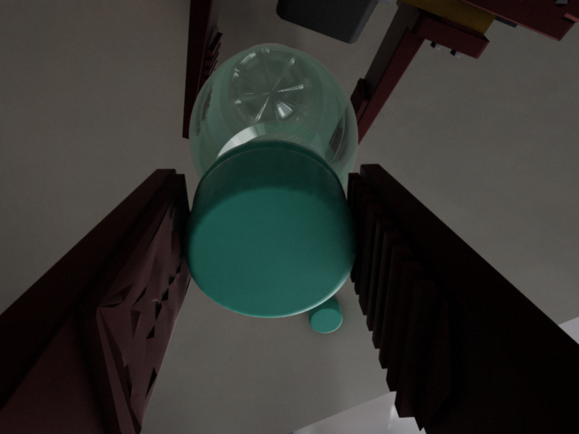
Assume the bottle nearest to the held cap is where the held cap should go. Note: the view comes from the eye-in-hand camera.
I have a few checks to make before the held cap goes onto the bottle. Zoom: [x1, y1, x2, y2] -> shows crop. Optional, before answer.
[130, 100, 370, 340]
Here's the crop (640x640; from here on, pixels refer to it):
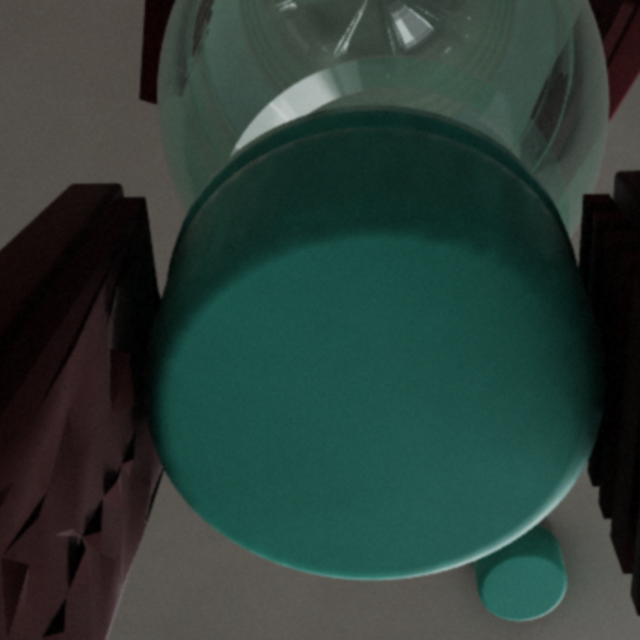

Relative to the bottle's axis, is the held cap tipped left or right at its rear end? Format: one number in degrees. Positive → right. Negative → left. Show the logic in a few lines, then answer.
Leading end at (375,296)
10 mm back along its center line: (377,364)
If it were straight, that would be at (376,353)
The difference has a component of 0.4 px right
At about 13.48 px/mm, that's 0.4 / 13.48 = 0.0 mm
Its rear end leans asin(0.0 / 10) = 0° that way
Final answer: 0

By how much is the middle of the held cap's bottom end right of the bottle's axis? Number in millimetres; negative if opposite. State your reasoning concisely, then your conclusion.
Leading end at (375,296), bottle at (393,238)
Gap along the axis ≈ 12.4 mm
Pushed straight on, it lands at (374,242)
Its miss has a component of 19.5 px left
Scale that way ≈ 10.6 px/mm
Offset = 19.5 / 10.6 = 1.8 mm
Final answer: -1.8

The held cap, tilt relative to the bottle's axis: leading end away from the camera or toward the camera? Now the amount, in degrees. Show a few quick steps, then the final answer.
If it were straight, the held cap would be seen about 25° from end-on
It's seen about 30° from end-on
Its rear end leans 30 - 25 = 5° away from the camera, so its leading end points toward the camera
Final answer: Toward, 5°

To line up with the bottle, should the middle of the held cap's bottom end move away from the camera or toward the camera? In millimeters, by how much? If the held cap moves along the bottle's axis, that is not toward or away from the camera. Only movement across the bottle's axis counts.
Toward, 0.3 mm
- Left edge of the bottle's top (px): (213,245)
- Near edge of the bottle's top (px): (387,57)
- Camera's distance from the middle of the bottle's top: 9.4 cm
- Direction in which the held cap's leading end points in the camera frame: [-0.06, -0.52, 0.86]
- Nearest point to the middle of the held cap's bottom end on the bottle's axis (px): (397,293)
